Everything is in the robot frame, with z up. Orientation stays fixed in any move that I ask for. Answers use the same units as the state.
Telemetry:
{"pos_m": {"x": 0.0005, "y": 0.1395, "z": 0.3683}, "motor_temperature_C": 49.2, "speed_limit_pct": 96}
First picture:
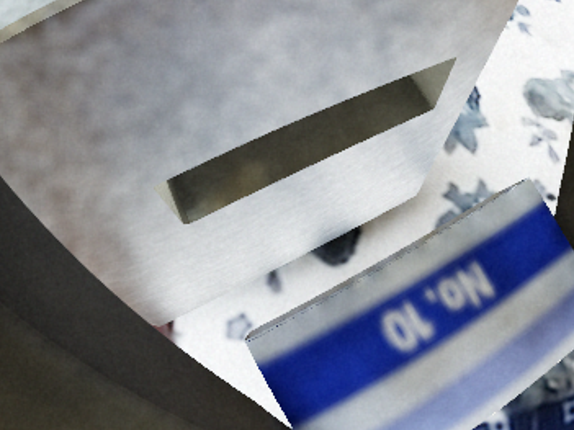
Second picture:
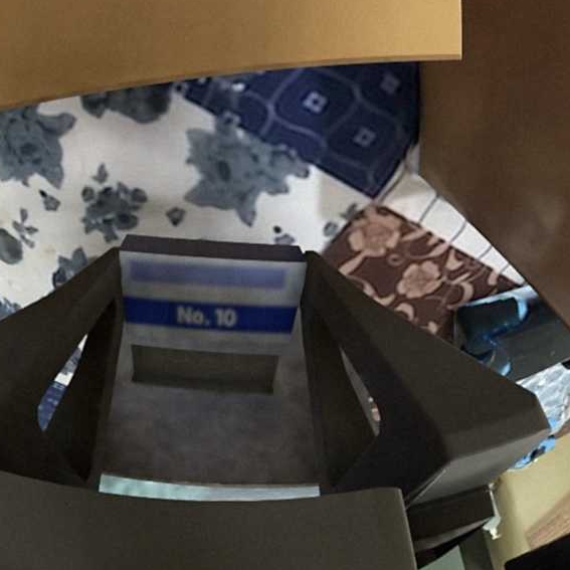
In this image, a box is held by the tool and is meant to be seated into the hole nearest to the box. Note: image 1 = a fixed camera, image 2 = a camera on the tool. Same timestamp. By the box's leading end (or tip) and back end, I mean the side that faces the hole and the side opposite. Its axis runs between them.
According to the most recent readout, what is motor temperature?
49.2 C
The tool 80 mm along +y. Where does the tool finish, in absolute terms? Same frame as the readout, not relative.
{"x": 0.0005, "y": 0.2195, "z": 0.3683}
